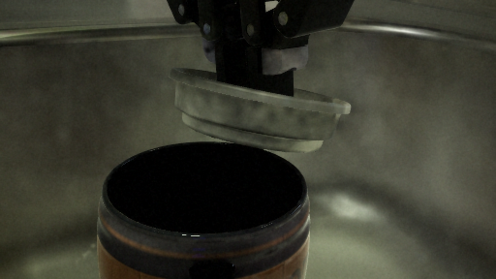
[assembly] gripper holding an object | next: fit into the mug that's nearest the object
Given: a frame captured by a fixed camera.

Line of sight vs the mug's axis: 63°

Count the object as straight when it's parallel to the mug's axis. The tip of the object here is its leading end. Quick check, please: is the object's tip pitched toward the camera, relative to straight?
Yes

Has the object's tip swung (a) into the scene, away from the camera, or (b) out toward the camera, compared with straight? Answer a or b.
b

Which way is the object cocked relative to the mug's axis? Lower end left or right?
Left

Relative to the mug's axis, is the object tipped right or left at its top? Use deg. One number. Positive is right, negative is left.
+9
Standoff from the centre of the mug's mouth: 10.2 mm
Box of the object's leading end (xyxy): [182, 120, 318, 155]
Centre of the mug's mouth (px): (206, 180)

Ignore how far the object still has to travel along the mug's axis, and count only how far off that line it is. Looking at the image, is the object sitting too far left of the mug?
No

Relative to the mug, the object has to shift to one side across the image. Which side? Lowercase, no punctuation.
left
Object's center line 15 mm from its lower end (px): (257, 104)
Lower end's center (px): (250, 136)
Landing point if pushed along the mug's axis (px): (249, 156)

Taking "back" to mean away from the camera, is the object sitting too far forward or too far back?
too far back

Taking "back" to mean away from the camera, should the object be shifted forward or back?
forward
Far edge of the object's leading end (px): (246, 125)
